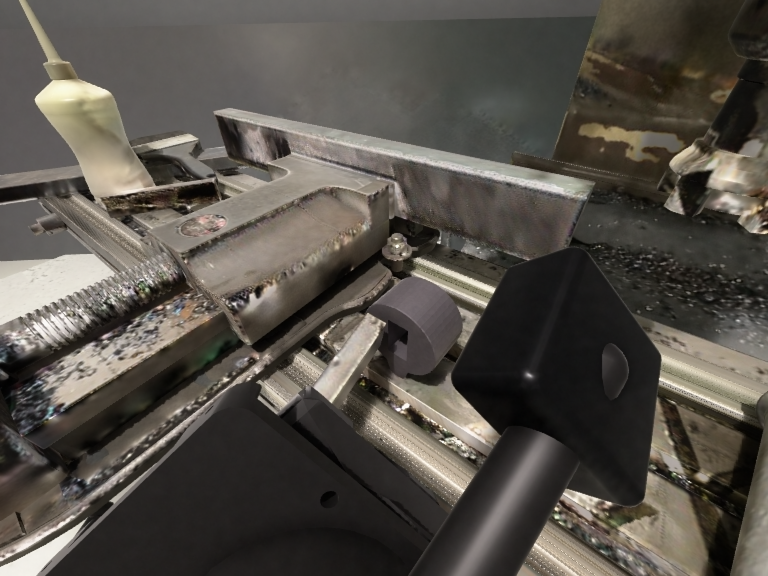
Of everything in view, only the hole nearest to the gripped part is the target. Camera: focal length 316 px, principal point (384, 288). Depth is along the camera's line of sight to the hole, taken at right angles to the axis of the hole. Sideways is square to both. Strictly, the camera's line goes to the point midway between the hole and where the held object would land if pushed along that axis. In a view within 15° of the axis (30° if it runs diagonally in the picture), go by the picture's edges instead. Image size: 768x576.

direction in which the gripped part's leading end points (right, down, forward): [0.49, -0.64, 0.59]
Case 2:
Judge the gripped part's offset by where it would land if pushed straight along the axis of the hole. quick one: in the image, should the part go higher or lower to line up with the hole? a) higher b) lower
b
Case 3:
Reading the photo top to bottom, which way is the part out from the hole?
Toward the top
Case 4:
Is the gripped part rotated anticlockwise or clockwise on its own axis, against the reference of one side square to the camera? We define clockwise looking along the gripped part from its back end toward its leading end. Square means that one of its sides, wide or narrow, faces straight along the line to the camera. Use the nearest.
anticlockwise
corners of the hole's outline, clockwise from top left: (388, 319), (408, 330), (406, 361), (388, 349)
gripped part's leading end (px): (374, 329)
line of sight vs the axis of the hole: 59°
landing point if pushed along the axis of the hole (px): (380, 323)
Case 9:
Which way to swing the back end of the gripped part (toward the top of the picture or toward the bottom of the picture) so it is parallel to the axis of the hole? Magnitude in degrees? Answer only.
11° up
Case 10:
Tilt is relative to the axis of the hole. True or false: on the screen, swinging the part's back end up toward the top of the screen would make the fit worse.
False
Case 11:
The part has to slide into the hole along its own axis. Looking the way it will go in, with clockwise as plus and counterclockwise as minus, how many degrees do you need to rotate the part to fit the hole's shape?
-14°
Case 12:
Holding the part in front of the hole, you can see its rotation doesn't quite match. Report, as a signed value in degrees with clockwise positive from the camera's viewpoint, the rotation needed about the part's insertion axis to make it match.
-14 degrees
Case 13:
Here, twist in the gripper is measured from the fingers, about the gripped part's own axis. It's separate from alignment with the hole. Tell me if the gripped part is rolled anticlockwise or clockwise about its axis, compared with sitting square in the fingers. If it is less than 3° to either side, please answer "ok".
anticlockwise
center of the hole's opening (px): (397, 341)
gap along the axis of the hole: 6.7 mm
